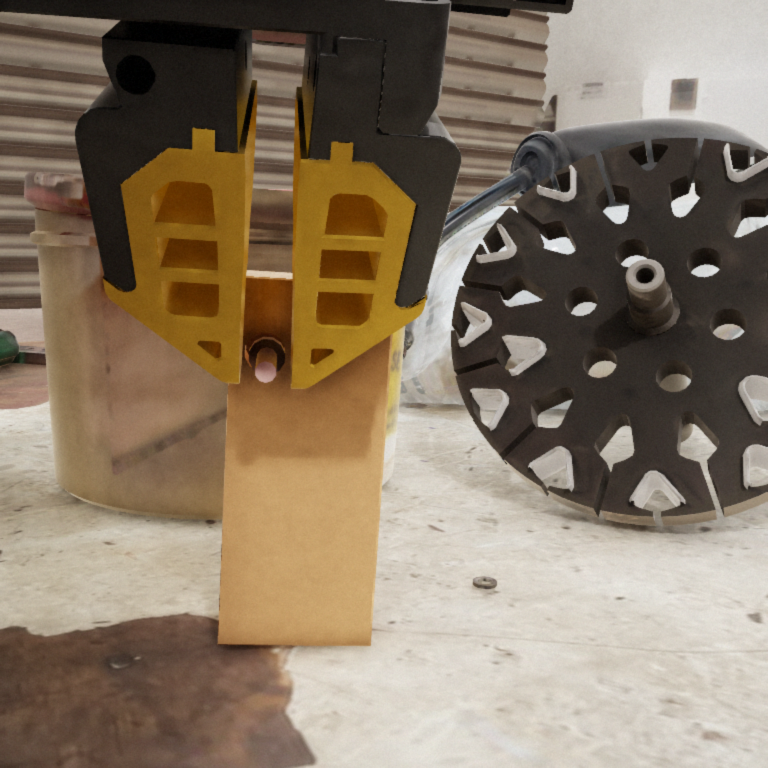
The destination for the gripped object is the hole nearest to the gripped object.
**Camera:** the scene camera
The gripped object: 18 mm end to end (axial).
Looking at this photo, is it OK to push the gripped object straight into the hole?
Not yet. Tilt the gripped object's back end 3° up in the image, pivoting on its leading end. Move the gripped object 0.5 mm left. Then push it straight in.

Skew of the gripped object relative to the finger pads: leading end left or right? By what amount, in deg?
1° left

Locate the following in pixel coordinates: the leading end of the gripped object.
(267, 354)

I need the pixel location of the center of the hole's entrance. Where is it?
(264, 352)

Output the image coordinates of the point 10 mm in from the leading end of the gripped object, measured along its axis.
(266, 363)

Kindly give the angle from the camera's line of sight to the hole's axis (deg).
8

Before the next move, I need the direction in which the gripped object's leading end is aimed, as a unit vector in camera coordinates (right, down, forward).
[-0.12, -0.24, 0.96]

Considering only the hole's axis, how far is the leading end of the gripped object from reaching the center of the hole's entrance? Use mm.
Hard to tell when looking along the axis: about 0 to 6 mm. A side view would help.

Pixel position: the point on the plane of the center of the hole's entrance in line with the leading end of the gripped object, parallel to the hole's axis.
(267, 352)

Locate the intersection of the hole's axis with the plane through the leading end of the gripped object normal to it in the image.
(264, 354)
